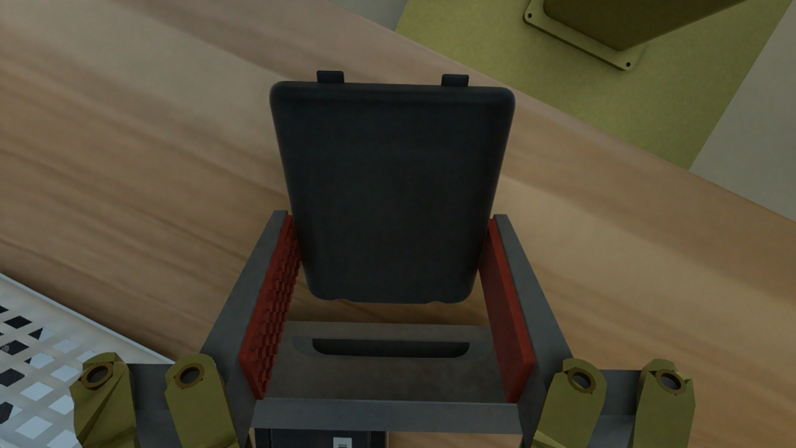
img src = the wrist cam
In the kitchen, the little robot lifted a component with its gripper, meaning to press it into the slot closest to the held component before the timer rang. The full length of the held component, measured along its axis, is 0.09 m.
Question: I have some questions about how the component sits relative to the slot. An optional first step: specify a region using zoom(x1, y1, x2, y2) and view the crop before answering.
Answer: zoom(210, 8, 650, 448)
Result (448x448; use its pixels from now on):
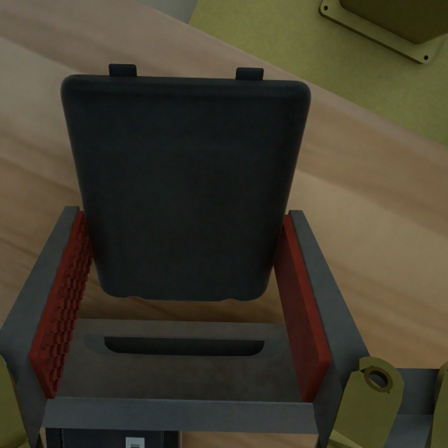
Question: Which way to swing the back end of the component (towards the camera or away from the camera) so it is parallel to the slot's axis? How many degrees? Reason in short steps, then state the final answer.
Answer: Leading end at (182, 297)
50 mm back along its center line: (184, 197)
If it were straight, that would be at (184, 192)
The difference has a component of 5.1 px towards the camera
At about 1.85 px/mm, that's 5.1 / 1.85 = 2.8 mm
Its back end leans asin(2.8 / 50) = 3° that way, so its leading end points away from the camera
Final answer: 3 degrees away
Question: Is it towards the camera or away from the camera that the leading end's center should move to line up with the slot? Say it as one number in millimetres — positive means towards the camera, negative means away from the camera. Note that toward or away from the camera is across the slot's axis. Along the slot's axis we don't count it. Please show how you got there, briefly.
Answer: Leading end at (182, 297), slot at (183, 346)
Gap along the axis ≈ 21.7 mm
Pushed straight in, it lands at (182, 330)
Its miss has a component of 16.0 px away from the camera
Scale that way ≈ 2.04 px/mm
Offset = 16.0 / 2.04 = 7.8 mm
Final answer: 7.8
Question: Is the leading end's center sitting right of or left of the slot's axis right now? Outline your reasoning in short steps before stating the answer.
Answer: Leading end at (182, 297), slot at (183, 346)
Gap along the axis ≈ 21.7 mm
Pushed straight in, it lands at (182, 330)
Its miss has a component of 1.9 px left
Scale that way ≈ 2.39 px/mm
Offset = 1.9 / 2.39 = 0.8 mm
Final answer: left
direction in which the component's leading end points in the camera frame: [-0.02, 0.74, 0.67]
